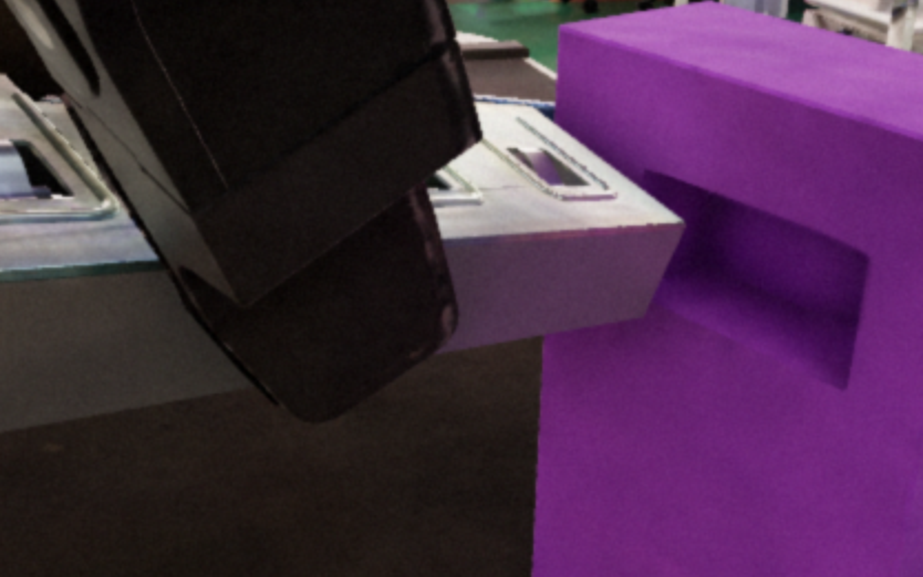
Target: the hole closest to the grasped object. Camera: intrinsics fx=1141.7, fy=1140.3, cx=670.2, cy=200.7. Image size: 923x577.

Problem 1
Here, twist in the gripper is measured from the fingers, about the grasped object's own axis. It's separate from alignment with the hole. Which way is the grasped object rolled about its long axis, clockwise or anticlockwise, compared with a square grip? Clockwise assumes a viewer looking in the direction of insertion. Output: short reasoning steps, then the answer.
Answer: Across its leading end, its midline runs from x=570, y=253 to x=610, y=160
Square in the fingers, that would run from x=572, y=255 to x=608, y=159
So it's rolled about 4° clockwise
Final answer: Clockwise

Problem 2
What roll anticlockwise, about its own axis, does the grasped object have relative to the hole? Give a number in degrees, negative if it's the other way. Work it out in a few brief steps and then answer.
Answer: Across its leading end, its midline runs from x=570, y=253 to x=610, y=160
Matched to the hole, that would run from x=579, y=259 to x=601, y=155
So it's rolled about 14° clockwise
Final answer: -14

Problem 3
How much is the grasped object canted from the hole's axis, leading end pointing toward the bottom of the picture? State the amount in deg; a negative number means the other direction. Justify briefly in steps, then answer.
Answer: Leading end at x=590, y=207
50 mm back along its center line: x=264, y=228
If it were straight, that would be at x=253, y=319
The difference has a component of 76.8 px toward the top of the picture
At about 9.7 px/mm, that's 76.8 / 9.7 = 7.9 mm
Its back end leans asin(7.9 / 50) = 9° that way, so its leading end points toward the bottom of the picture
Final answer: 9

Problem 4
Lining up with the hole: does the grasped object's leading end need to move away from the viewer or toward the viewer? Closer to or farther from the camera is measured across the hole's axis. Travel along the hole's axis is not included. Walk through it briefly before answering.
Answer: Leading end at x=590, y=207, hole at x=739, y=273
Gap along the axis ≈ 1.9 mm
Pushed straight in, it lands at x=599, y=204
Its miss has a component of 105.6 px away from the viewer
Scale that way ≈ 5.44 px/mm
Offset = 105.6 / 5.44 = 19.4 mm
Final answer: Toward

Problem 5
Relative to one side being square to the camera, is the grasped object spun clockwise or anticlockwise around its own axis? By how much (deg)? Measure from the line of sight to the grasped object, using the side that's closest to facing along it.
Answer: 34° clockwise

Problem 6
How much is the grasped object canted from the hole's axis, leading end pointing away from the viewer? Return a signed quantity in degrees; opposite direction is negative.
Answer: 8
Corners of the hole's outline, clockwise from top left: x=641, y=163, x=870, y=250, x=847, y=394, x=631, y=292
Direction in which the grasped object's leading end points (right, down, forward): [0.60, -0.04, 0.80]
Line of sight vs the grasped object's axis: 41°
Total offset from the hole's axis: 24.5 mm
